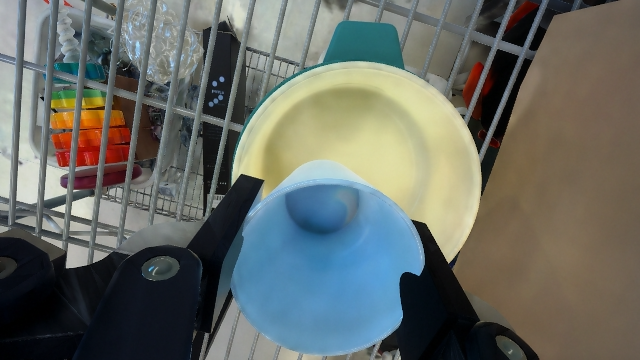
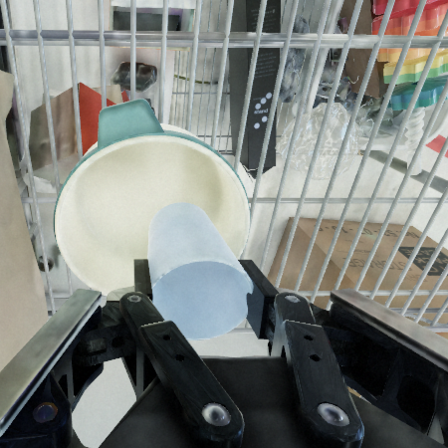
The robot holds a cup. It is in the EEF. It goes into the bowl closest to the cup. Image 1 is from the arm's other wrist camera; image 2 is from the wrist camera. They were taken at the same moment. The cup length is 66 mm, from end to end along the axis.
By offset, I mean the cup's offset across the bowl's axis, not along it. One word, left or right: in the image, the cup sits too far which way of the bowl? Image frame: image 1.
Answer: left
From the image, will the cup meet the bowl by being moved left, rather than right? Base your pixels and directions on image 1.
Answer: No
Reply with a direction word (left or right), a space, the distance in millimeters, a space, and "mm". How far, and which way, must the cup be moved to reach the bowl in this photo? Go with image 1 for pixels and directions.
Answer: right 16.7 mm
